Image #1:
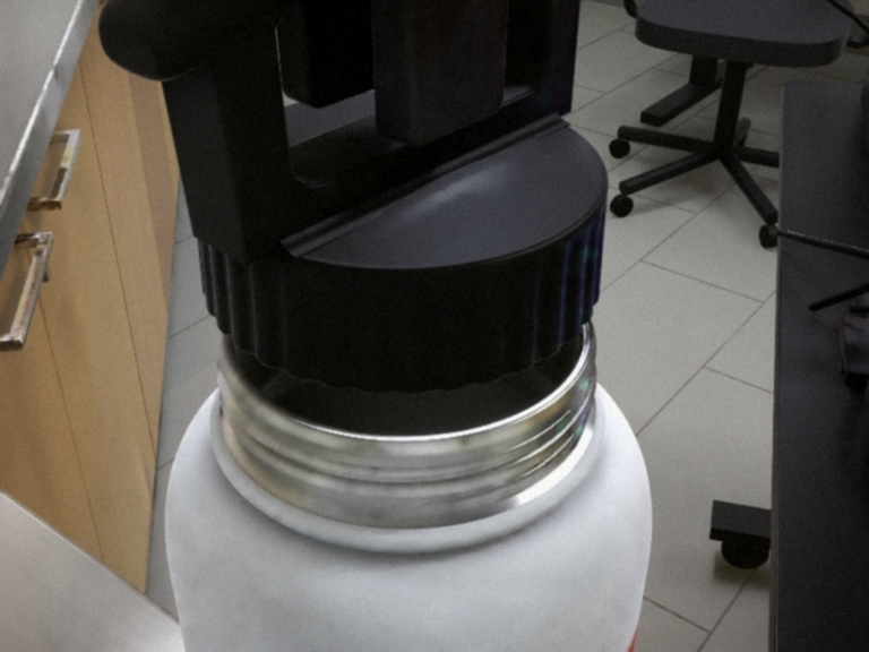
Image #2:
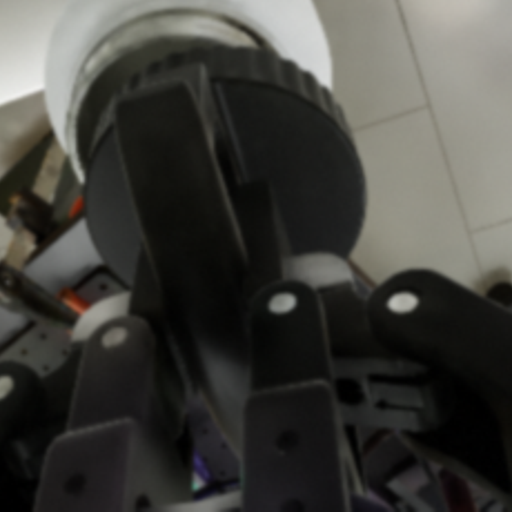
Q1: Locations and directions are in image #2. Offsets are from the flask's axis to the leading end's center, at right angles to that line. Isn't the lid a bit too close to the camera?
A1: No
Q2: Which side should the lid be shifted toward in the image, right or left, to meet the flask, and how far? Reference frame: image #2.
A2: Left, 11 mm
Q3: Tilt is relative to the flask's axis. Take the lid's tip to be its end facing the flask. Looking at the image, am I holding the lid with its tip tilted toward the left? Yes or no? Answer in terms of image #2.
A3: No
